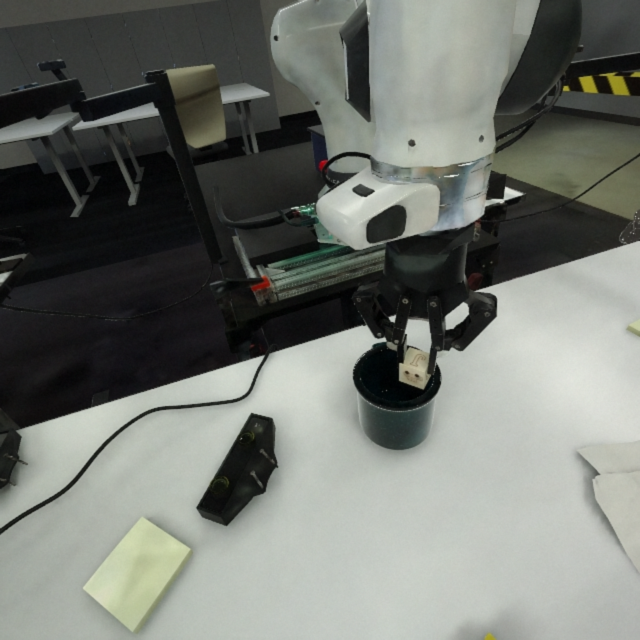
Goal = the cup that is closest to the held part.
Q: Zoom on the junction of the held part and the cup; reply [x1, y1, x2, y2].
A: [300, 270, 530, 500]
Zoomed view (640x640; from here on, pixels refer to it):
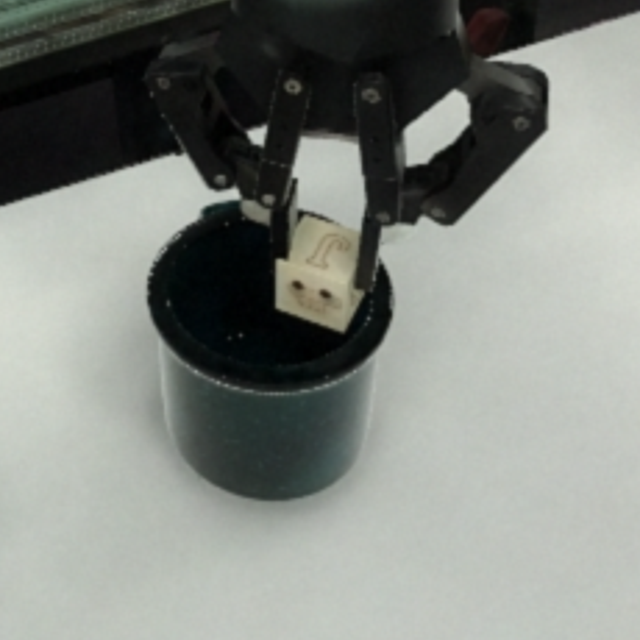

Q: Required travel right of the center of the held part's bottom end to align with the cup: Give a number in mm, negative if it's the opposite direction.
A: -22.6

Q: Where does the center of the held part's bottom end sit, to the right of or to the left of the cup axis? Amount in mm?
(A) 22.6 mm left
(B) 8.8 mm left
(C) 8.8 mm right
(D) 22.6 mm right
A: D

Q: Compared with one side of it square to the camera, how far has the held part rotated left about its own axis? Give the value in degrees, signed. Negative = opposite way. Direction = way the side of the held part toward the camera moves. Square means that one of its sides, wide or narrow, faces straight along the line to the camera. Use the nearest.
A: 19

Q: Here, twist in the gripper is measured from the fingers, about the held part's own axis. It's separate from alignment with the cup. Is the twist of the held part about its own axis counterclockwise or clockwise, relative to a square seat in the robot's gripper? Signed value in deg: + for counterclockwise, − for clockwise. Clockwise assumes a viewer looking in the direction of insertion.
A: -13

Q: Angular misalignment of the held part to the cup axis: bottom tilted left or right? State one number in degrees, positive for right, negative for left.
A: 0

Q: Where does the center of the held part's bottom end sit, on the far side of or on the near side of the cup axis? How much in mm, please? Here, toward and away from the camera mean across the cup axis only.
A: near side, 4.5 mm

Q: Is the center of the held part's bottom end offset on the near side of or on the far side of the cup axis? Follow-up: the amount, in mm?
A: near side, 4.5 mm

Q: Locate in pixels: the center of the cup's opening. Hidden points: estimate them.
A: (267, 285)

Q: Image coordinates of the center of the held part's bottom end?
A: (322, 296)

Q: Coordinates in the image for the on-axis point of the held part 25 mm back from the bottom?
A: (324, 255)

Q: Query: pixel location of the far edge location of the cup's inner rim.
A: (272, 217)

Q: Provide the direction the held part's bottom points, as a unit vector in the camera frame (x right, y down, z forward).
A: [0.13, 0.77, 0.62]

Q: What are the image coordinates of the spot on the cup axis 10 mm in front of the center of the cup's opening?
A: (267, 269)

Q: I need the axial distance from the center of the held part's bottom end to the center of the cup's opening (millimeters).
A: 0.6 mm

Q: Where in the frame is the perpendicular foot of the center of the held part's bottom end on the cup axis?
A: (267, 284)

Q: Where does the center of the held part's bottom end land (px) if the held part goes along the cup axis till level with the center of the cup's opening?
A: (322, 297)
